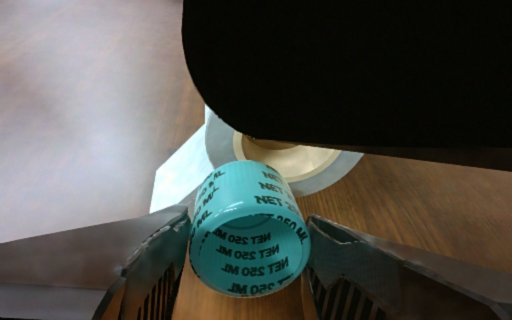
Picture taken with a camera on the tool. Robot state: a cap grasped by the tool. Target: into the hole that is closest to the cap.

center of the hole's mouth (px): (290, 140)
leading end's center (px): (243, 198)
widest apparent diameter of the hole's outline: 101 px
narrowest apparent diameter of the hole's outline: 79 px
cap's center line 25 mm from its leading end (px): (250, 248)
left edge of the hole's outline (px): (242, 150)
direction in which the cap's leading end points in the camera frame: [-0.11, -0.46, 0.88]
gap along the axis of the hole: 12.8 mm
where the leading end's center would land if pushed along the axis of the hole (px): (240, 173)
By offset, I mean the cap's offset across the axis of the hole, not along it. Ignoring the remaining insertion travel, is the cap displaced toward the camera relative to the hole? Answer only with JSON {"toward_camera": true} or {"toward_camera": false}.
{"toward_camera": false}
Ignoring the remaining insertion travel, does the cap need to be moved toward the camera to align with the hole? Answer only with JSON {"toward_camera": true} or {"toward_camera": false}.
{"toward_camera": true}
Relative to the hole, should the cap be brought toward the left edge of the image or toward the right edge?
It should be brought toward the right edge.
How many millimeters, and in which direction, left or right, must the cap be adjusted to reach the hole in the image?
20.1 mm, right
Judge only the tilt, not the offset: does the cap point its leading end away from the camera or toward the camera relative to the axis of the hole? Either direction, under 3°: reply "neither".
away
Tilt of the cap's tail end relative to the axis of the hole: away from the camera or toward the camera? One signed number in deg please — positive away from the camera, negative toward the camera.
-11.6
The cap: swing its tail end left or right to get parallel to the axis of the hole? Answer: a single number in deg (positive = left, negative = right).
1.9
